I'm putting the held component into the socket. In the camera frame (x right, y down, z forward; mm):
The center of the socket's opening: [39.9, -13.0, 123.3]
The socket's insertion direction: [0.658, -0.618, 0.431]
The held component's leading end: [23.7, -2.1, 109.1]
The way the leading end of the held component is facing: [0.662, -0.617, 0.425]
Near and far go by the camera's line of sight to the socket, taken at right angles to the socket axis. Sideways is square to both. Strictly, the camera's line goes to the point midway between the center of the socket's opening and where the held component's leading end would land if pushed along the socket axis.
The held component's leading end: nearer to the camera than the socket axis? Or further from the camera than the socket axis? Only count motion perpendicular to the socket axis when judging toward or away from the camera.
nearer
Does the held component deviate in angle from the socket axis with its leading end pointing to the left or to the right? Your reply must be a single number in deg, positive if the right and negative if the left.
0
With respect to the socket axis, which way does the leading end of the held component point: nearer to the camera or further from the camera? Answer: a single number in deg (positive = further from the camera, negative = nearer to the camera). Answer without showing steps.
0
